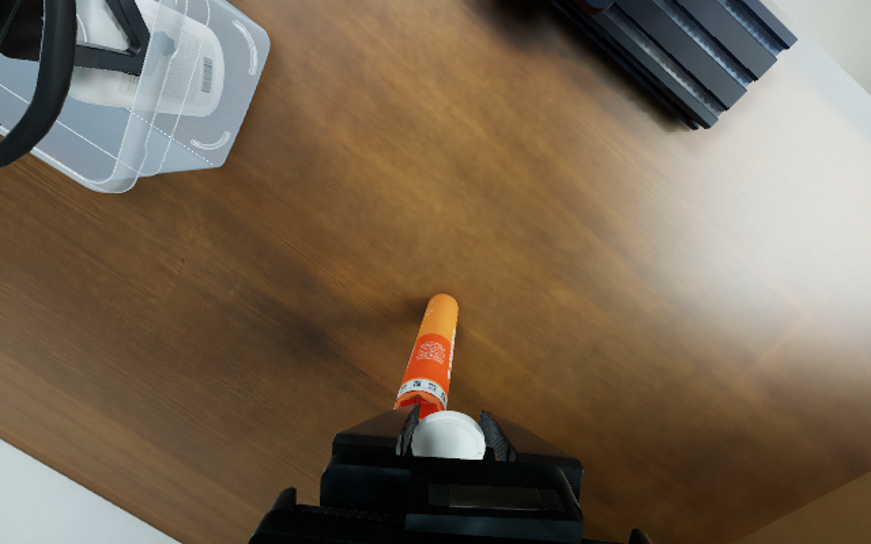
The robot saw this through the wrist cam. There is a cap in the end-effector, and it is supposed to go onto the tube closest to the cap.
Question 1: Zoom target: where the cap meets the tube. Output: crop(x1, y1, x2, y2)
crop(340, 310, 530, 500)
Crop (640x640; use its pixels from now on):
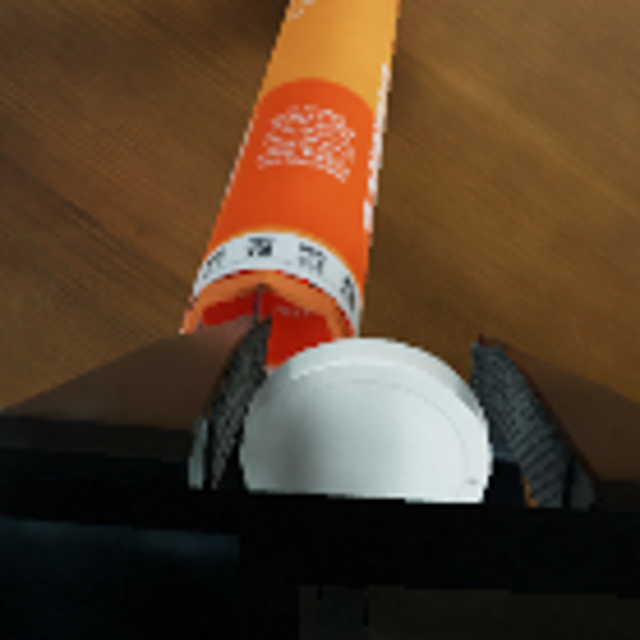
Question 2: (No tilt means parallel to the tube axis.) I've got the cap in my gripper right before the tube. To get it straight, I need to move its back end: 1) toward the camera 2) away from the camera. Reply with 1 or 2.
2
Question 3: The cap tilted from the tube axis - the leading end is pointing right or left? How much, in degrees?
left, 4.3°
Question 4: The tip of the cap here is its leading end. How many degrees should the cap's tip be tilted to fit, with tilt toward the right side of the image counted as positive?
4.3°
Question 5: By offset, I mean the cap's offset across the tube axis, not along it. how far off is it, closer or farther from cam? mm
closer, 4 mm
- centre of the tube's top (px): [264, 358]
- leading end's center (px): [365, 437]
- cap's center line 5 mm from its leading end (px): [365, 464]
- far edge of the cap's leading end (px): [348, 530]
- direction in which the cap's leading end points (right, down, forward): [0.04, -0.29, 0.96]
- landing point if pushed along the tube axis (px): [373, 359]
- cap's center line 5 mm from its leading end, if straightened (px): [362, 465]
